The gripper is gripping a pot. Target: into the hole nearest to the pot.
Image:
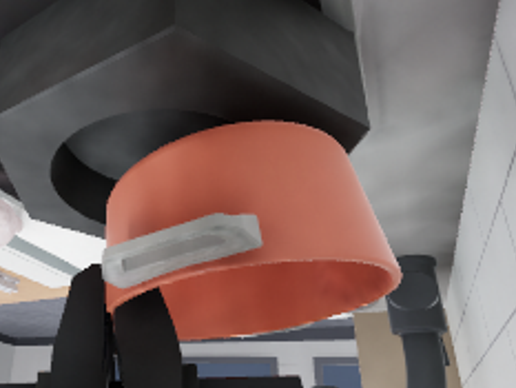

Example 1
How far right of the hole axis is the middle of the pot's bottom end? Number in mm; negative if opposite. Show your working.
Leading end at [216, 193], hole at [157, 186]
Gap along the axis ≈ 6.8 mm
Pushed straight in, it lands at [216, 177]
Its miss has a component of 59.0 px right
Scale that way ≈ 2.75 px/mm
Offset = 59.0 / 2.75 = 21.5 mm
=> +21.5
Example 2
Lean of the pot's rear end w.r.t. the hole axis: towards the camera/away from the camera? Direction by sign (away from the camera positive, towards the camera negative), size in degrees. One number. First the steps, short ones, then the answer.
Leading end at [216, 193]
30 mm back along its center line: [232, 272]
If it were straight, that would be at [217, 273]
The difference has a component of 0.1 px towards the camera
At about 1.08 px/mm, that's 0.1 / 1.08 = 0.1 mm
Its rear end leans asin(0.1 / 30) = 0° that way
=> 0
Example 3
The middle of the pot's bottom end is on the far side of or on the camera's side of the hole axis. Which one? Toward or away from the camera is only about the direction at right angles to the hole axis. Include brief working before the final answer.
Leading end at [216, 193], hole at [157, 186]
Gap along the axis ≈ 6.8 mm
Pushed straight in, it lands at [216, 177]
Its miss has a component of 7.5 px towards the camera
Scale that way ≈ 1.46 px/mm
Offset = 7.5 / 1.46 = 5.1 mm
=> Camera's side
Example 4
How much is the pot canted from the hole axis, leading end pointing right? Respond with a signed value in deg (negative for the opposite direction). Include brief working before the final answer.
Leading end at [216, 193]
30 mm back along its center line: [232, 272]
If it were straight, that would be at [217, 273]
The difference has a component of 15.0 px right
At about 3.2 px/mm, that's 15.0 / 3.2 = 4.7 mm
Its rear end leans asin(4.7 / 30) = 9° that way, so its leading end points left
=> -9
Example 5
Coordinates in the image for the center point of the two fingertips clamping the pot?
[112, 276]
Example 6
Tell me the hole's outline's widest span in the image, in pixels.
225 px
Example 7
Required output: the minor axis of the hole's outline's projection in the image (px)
124 px
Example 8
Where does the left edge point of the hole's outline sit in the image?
[54, 189]
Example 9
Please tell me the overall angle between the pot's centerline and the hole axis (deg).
9°
